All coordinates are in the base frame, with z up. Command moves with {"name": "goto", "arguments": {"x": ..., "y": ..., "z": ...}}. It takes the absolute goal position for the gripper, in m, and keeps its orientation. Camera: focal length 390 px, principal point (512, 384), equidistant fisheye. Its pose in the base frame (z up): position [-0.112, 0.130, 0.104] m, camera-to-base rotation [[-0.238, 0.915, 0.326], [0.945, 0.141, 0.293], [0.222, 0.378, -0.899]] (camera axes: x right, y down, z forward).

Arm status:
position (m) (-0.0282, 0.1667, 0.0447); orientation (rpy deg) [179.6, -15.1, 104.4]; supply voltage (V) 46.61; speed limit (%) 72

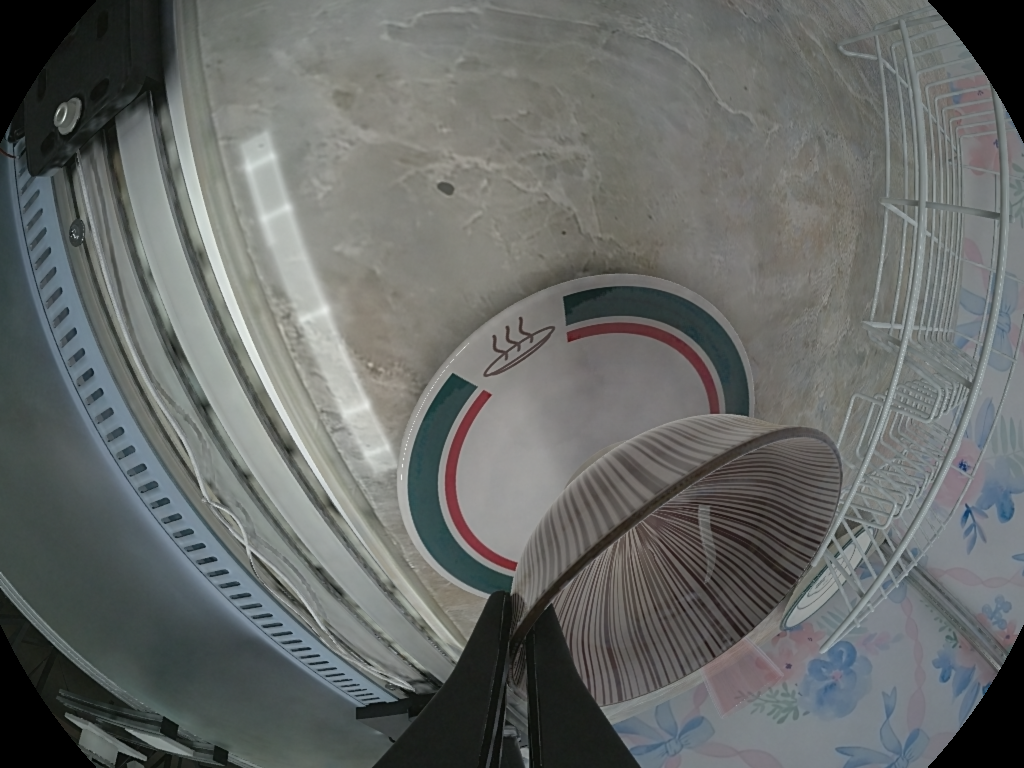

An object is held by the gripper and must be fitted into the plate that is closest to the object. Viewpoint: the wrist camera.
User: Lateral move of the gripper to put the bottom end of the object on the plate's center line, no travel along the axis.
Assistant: {"name": "goto", "arguments": {"x": -0.0180, "y": 0.1766, "z": 0.0447}}
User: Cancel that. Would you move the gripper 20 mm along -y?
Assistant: {"name": "goto", "arguments": {"x": -0.0282, "y": 0.1467, "z": 0.0447}}
